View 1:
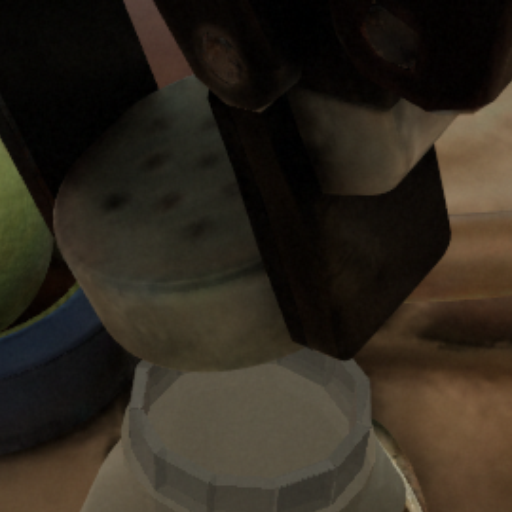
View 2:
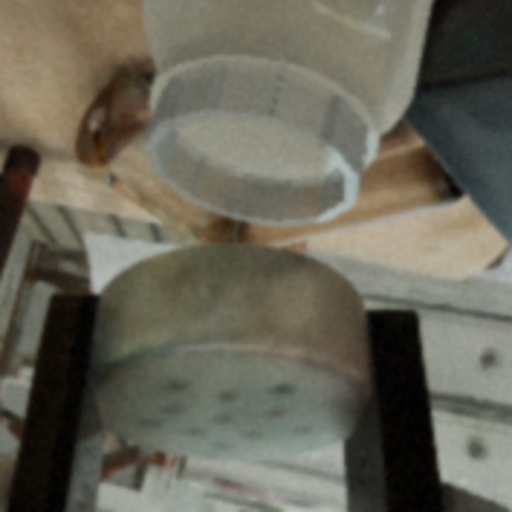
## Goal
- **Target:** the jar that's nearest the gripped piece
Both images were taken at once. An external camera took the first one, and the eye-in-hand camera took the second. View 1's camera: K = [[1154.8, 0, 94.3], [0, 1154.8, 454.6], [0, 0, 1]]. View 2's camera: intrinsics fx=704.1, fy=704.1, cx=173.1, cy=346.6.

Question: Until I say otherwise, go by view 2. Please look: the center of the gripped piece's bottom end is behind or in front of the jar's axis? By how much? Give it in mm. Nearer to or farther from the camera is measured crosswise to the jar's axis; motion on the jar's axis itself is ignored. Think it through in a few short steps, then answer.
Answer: View 2: leading end at (227,321), jar at (249,176)
View 1: leading end at (244,256), jar at (250,394)
Let g be the gap along the axis, d the offset away from view 2's camera, and s the offset to the right in view 2
s ≈ 2.3 mm
In view 2 it looks 21.6 mm out along the axis: 0.89 g + 0.47 d - 0.01 s = 21.6
In view 1 it looks -2.1 mm across the axis (right is positive): 0.66 d - 0.75 s = -2.1
Solving: g = 24.6 mm, d = -0.6 mm
So: 0.6 mm in front
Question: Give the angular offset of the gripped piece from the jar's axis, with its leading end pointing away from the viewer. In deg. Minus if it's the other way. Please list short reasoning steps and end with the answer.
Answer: If it were straight, the gripped piece would be seen about 74° from end-on
It's seen about 58° from end-on
Its tail end leans 74 - 58 = 16° toward the viewer, so its leading end points away from the viewer
So: +16
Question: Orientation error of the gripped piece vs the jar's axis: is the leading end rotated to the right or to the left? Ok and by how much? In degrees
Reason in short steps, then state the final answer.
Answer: Leading end at (227,321)
10 mm back along its center line: (226,379)
If it were straight, that would be at (211,383)
The difference has a component of 12.6 px to the right
At about 6.78 px/mm, that's 12.6 / 6.78 = 1.9 mm
Its tail end leans asin(1.9 / 10) = 11° that way, so its leading end points to the left
So: 11° left
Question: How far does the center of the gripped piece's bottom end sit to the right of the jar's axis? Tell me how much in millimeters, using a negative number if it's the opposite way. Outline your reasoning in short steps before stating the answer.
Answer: Leading end at (227,321), jar at (249,176)
Gap along the axis ≈ 24.7 mm
Pushed straight on, it lands at (263,178)
Its miss has a component of 14.1 px to the right
Scale that way ≈ 6.2 px/mm
Offset = 14.1 / 6.2 = 2.3 mm
So: +2.3
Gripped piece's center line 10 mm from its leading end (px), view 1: (220,200)
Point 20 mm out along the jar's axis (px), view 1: (257,290)
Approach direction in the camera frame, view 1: [0.05, 0.65, 0.76]
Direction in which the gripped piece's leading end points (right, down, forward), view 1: [0.39, 0.57, 0.73]
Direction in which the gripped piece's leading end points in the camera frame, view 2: [0.06, -0.86, 0.50]
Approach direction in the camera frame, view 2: [0.25, -0.94, 0.23]
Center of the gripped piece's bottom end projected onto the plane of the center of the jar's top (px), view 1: (236,388)
